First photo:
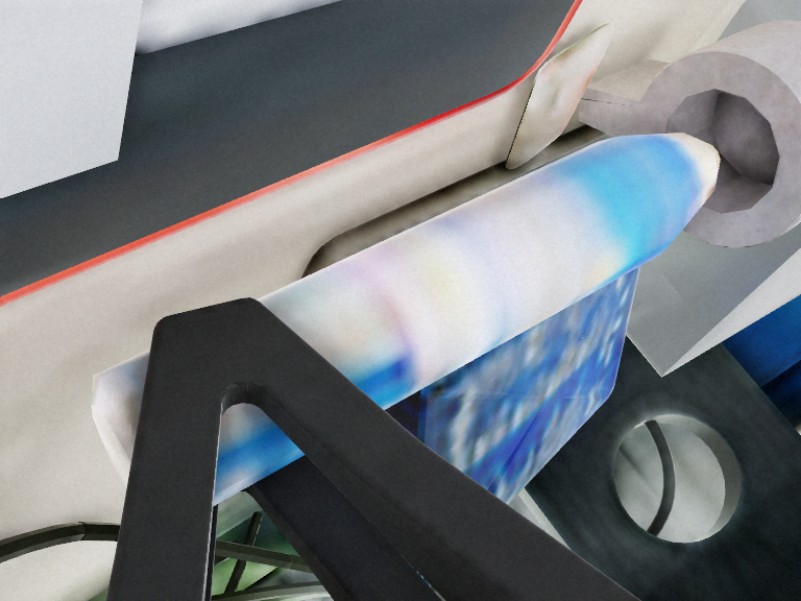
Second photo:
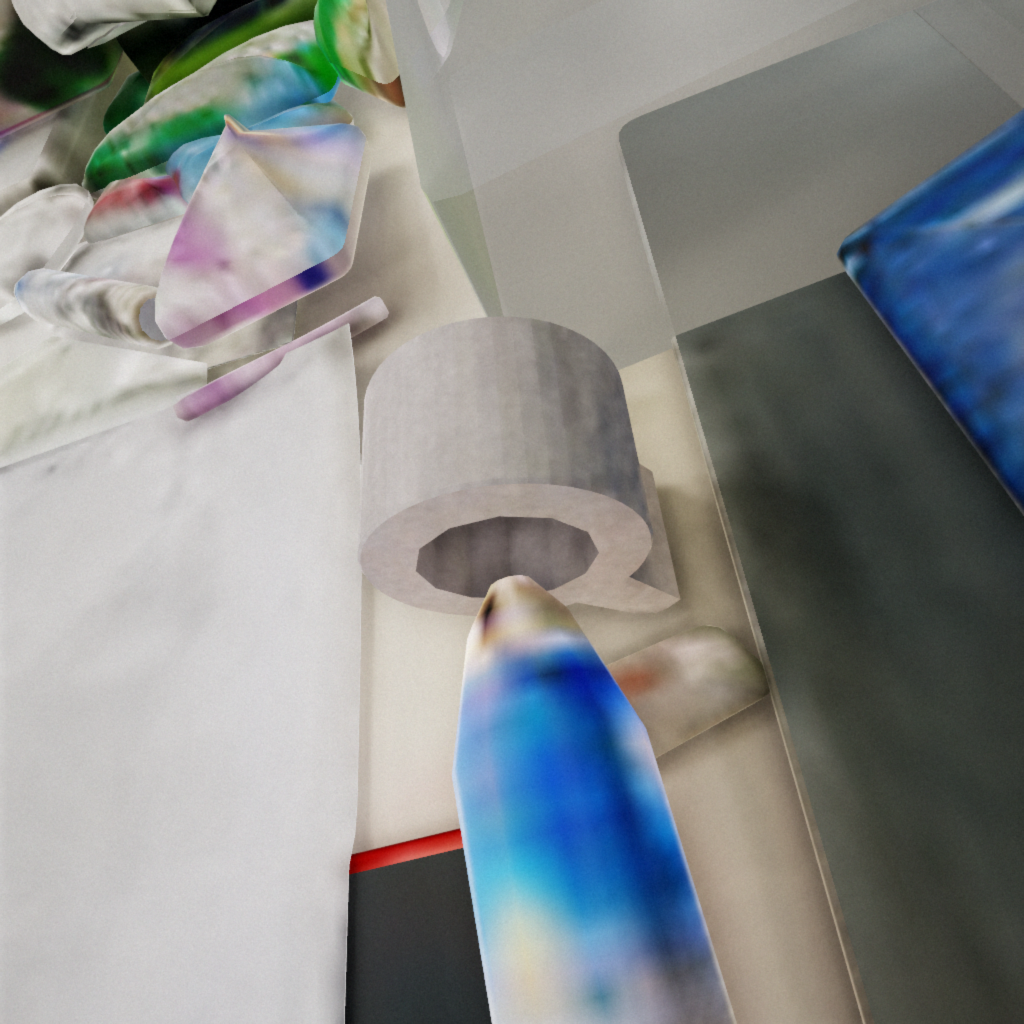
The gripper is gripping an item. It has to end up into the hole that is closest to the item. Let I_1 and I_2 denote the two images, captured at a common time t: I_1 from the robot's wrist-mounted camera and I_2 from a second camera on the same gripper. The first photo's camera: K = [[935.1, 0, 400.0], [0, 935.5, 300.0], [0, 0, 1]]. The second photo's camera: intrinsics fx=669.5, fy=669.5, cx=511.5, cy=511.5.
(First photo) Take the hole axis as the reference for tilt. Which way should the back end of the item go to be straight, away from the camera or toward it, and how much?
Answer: Toward the camera, 8 degrees.
